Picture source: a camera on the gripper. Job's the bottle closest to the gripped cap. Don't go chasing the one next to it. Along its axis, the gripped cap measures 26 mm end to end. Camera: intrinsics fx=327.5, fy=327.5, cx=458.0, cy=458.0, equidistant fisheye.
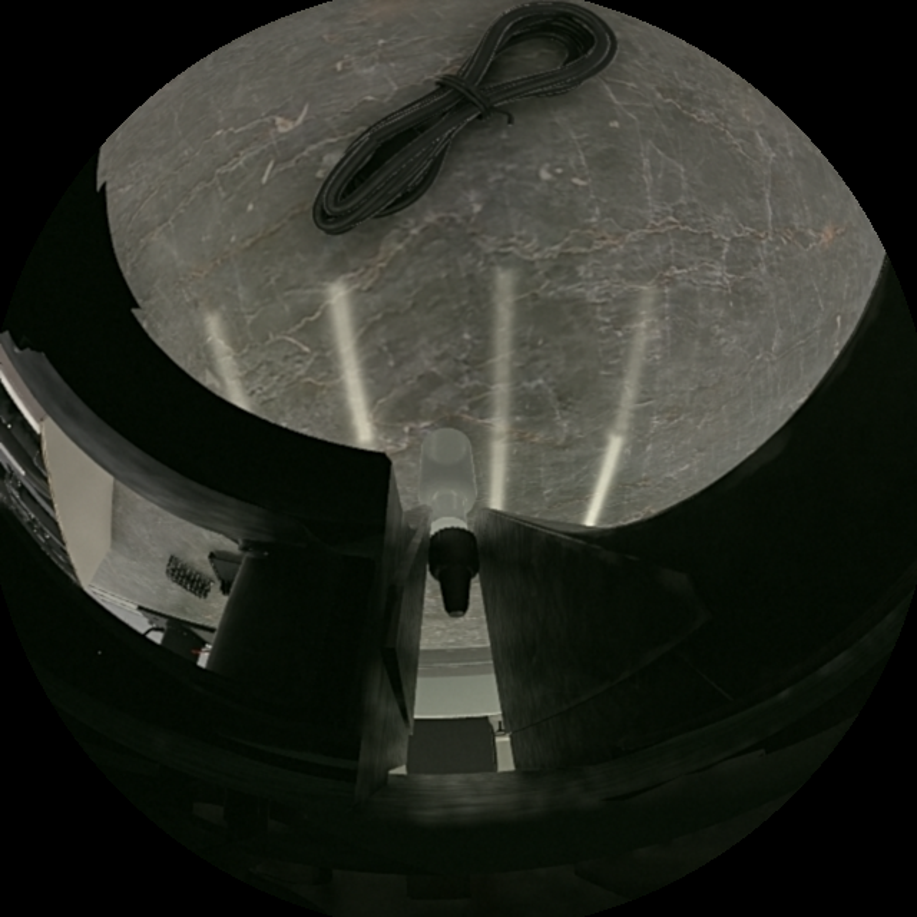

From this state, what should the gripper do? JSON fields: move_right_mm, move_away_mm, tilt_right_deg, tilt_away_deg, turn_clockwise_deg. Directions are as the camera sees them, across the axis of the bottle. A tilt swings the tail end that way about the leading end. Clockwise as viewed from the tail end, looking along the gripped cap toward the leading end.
{"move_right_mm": -1.3, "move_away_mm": -4.4, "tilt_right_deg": -1, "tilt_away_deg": 0, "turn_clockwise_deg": 0}
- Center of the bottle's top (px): (448, 529)
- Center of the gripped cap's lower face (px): (452, 541)
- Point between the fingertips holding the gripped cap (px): (453, 499)
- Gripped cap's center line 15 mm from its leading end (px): (455, 582)
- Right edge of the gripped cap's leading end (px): (476, 540)
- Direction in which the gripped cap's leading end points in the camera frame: [-0.05, -0.62, 0.78]
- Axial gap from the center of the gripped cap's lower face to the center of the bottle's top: 1.3 mm
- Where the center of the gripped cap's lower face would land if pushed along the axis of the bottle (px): (452, 538)
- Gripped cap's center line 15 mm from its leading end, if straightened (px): (454, 582)
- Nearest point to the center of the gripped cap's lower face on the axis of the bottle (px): (448, 532)
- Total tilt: 0.7°
